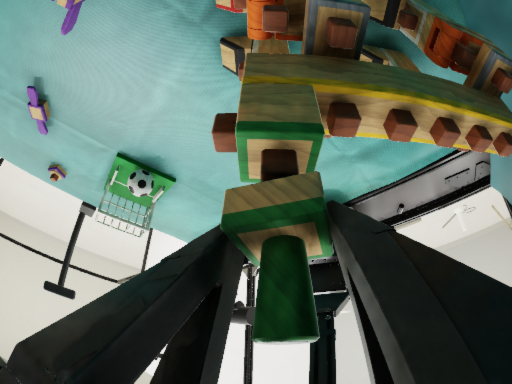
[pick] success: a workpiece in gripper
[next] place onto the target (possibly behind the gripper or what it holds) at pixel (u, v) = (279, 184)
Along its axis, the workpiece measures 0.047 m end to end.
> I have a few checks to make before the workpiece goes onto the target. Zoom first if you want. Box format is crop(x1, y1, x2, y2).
crop(170, 150, 370, 350)
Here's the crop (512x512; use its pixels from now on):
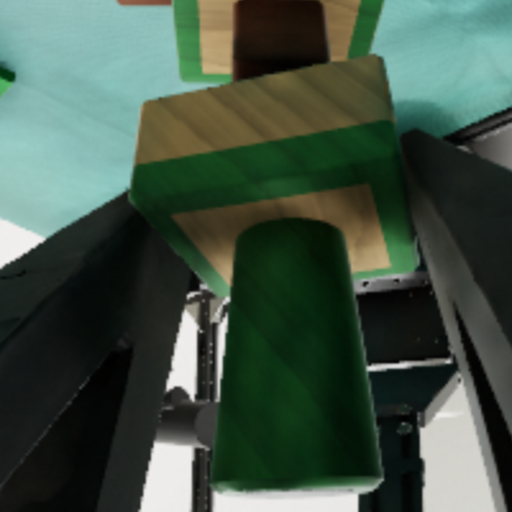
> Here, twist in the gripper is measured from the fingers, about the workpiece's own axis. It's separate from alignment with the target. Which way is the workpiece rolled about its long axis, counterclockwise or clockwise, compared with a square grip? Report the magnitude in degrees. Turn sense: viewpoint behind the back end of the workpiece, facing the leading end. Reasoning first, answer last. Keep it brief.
Across its leading end, its midline runs from (182, 162) to (396, 123)
Square in the fingers, that would run from (181, 160) to (396, 124)
So it's rolled about 1° counterclockwise
=> 1 degree counterclockwise
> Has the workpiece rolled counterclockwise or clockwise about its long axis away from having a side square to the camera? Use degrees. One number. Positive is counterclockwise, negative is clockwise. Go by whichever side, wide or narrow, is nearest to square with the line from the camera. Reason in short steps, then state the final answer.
Across its leading end, its midline runs from (182, 162) to (396, 123)
Square to the camera, that would run from (175, 148) to (396, 137)
So it's rolled about 13° counterclockwise
=> +13
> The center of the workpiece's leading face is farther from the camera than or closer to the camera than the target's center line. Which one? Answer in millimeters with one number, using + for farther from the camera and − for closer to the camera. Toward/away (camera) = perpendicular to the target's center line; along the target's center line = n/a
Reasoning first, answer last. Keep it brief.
Leading end at (286, 143), target at (279, 89)
Gap along the axis ≈ 6.4 mm
Pushed straight on, it lands at (285, 105)
Its miss has a component of 16.6 px farther from the camera
Scale that way ≈ 3.9 px/mm
Offset = 16.6 / 3.9 = 4.3 mm
=> +4.3
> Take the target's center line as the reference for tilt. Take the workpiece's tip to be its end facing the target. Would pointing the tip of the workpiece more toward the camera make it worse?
No
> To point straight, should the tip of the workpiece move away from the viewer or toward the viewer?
toward
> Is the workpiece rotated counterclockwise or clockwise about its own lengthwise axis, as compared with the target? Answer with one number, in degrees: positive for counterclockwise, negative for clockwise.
+18
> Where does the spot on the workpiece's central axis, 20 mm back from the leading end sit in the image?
(291, 274)
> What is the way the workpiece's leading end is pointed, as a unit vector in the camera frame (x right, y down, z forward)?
[0.02, -0.78, 0.63]
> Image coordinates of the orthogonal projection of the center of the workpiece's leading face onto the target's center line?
(280, 128)
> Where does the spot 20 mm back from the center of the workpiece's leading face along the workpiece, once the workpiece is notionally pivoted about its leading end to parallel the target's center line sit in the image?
(289, 279)
